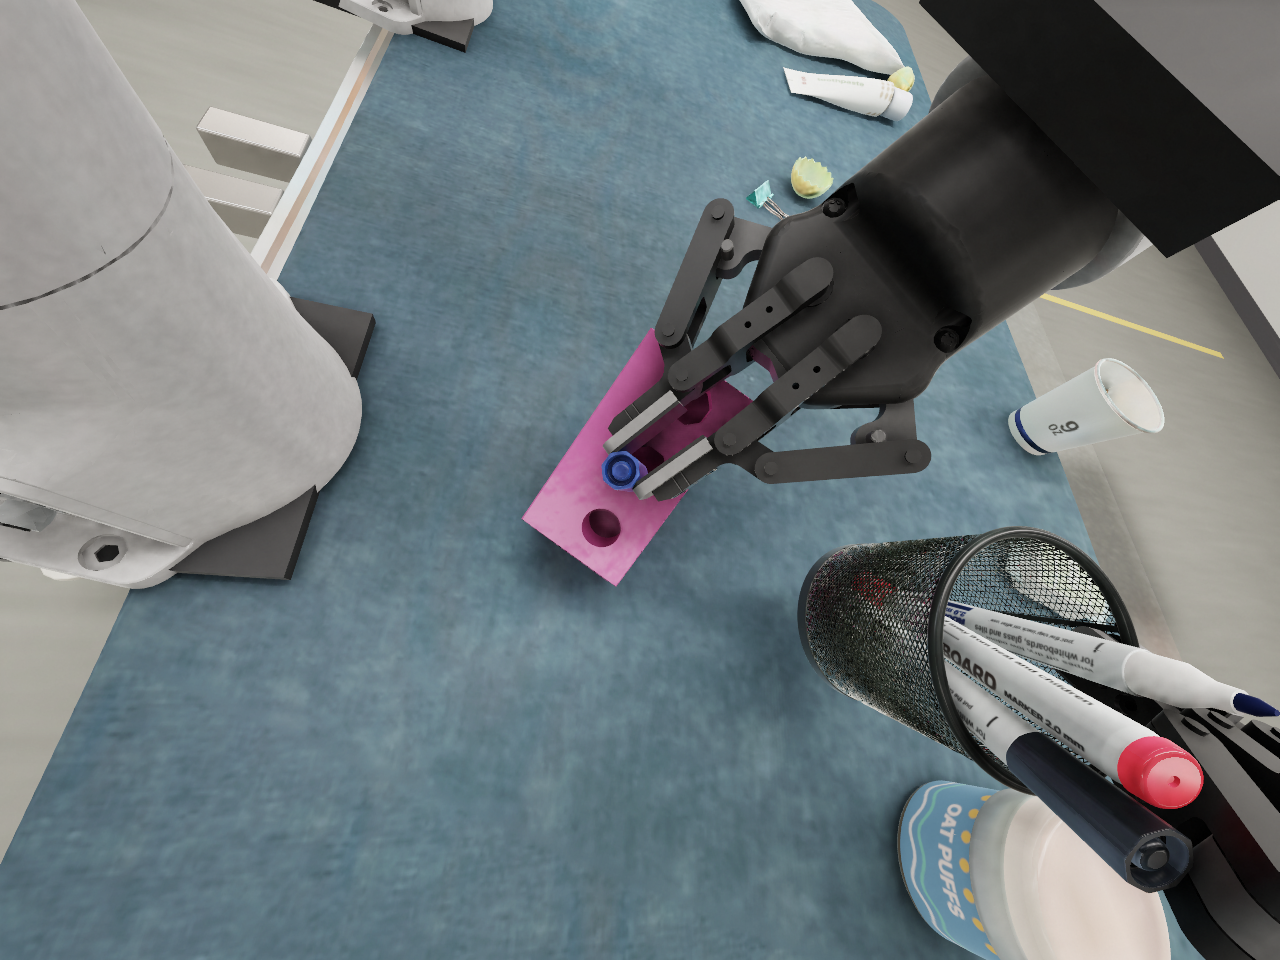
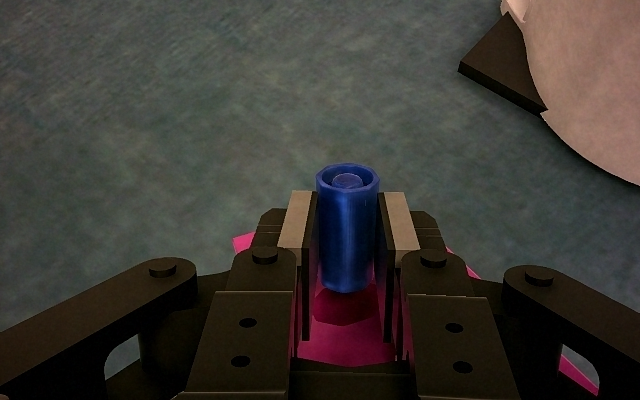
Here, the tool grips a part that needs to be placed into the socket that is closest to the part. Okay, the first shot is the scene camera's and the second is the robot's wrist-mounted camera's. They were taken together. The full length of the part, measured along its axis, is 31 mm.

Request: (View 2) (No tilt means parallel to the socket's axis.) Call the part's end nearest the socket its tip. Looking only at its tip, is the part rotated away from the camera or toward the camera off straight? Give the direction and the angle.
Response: Away from the camera, 5°
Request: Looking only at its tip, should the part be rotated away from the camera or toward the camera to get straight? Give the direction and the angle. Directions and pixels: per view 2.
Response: Toward the camera, 5°
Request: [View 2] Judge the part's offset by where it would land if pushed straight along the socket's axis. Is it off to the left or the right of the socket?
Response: right
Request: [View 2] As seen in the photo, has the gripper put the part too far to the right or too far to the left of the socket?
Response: It has put it too far to the right.
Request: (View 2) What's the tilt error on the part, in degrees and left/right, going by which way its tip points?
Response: 10° left
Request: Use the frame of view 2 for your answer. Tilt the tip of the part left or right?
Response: Right
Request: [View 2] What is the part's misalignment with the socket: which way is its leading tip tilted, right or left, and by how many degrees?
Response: Left, 10 degrees
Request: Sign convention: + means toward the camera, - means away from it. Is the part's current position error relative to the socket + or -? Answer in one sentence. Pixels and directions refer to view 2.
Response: The error is -.
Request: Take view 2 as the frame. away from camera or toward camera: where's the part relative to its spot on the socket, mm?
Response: away from camera, 6.7 mm
